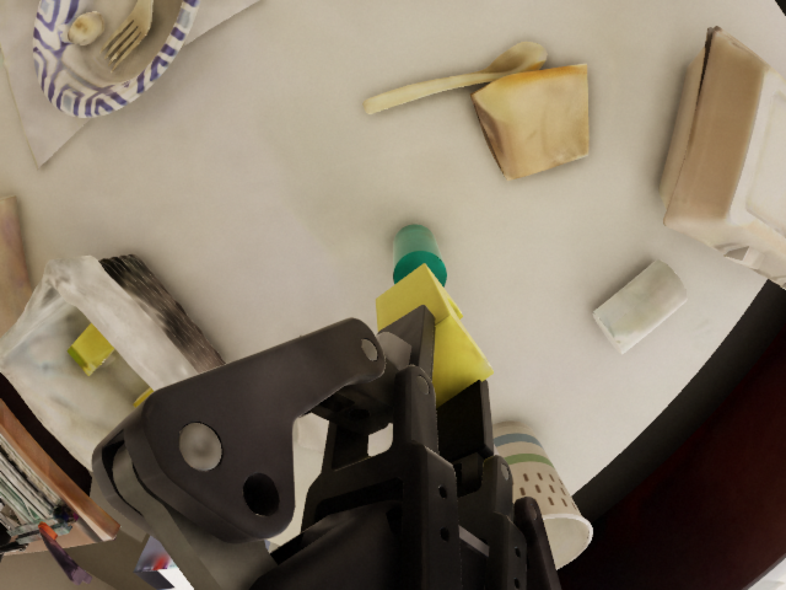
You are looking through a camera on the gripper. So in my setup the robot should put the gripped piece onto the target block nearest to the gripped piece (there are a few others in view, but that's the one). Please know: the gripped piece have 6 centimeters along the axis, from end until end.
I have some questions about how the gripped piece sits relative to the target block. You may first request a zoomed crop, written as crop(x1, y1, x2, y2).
crop(340, 220, 530, 410)
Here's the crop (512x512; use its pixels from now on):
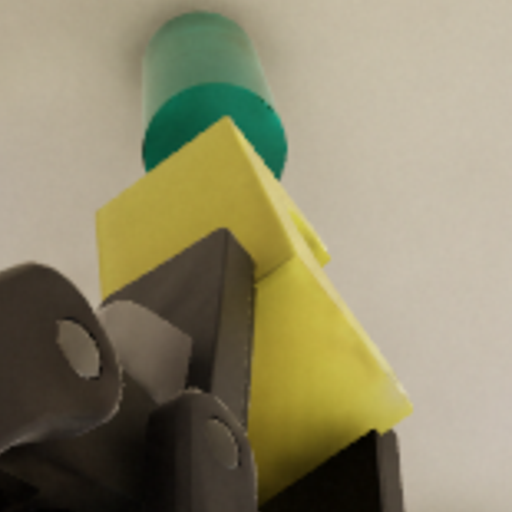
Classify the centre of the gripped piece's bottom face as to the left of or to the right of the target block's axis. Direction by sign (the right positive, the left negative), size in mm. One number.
-3.0
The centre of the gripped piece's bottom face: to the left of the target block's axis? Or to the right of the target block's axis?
left
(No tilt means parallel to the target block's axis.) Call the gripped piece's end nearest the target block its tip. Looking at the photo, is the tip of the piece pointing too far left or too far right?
It's pointing too far left.
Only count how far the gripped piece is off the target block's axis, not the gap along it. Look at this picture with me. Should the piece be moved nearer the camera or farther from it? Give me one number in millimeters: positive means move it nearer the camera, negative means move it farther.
+5.5 mm
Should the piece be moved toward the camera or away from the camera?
toward the camera
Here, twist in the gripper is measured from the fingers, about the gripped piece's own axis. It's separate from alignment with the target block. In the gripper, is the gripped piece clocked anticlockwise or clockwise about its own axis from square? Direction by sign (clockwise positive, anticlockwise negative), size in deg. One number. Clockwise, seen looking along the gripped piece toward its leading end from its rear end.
1
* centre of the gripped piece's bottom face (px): [208, 225]
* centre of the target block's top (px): [215, 153]
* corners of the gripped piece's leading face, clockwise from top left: [92, 213], [227, 114], [320, 236], [190, 328]
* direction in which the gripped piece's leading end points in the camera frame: [-0.07, -0.35, 0.93]
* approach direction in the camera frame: [0.01, -0.39, 0.92]
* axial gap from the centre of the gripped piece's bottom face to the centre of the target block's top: 21.1 mm
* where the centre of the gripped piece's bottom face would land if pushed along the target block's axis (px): [203, 181]
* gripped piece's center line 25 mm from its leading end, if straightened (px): [215, 290]
